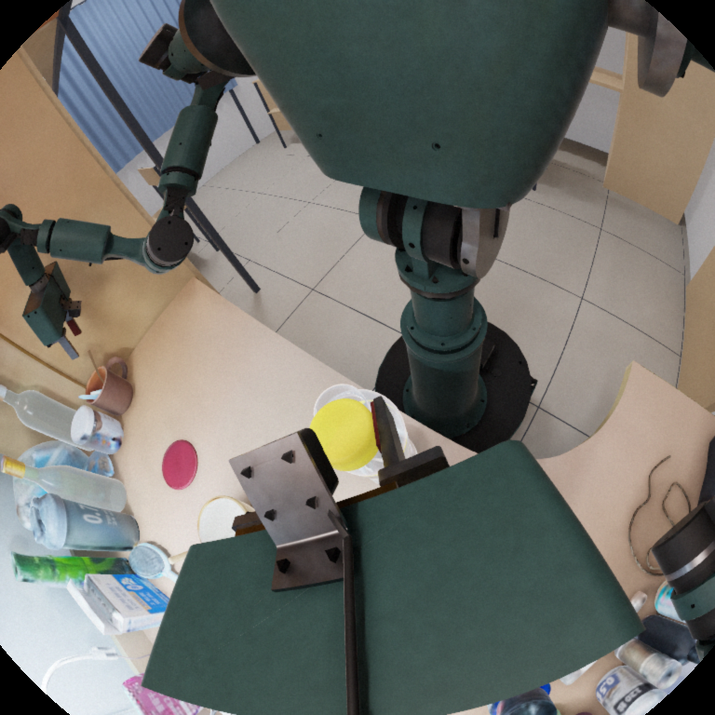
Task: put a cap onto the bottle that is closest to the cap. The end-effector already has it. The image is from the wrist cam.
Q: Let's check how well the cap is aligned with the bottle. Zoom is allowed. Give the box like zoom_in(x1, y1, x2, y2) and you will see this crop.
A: zoom_in(240, 340, 450, 550)
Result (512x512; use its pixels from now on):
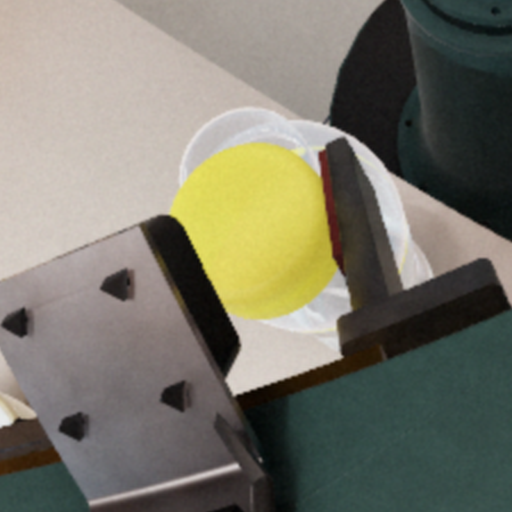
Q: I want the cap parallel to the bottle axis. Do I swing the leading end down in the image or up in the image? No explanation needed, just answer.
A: up
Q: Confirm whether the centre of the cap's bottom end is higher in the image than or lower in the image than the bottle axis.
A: lower
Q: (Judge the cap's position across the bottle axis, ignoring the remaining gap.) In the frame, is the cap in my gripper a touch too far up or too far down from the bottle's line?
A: down
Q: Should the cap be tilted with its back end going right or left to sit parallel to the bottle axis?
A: right
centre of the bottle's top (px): [242, 170]
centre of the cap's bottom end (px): [267, 241]
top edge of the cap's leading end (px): [271, 166]
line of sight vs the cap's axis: 30 degrees
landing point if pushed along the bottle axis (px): [279, 250]
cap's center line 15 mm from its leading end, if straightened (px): [249, 226]
